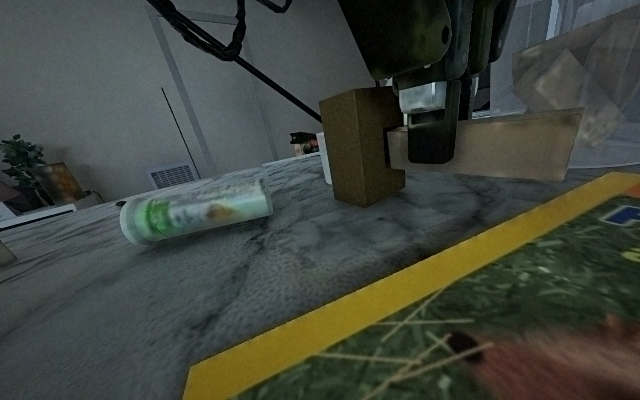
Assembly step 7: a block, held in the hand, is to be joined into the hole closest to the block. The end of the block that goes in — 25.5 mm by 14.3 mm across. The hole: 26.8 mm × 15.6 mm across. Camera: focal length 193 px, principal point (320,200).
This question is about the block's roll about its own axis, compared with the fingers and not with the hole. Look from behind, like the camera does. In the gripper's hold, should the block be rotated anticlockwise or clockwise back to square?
It should be rotated clockwise by 6 degrees.
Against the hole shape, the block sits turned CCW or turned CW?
CCW
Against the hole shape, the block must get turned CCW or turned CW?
CW
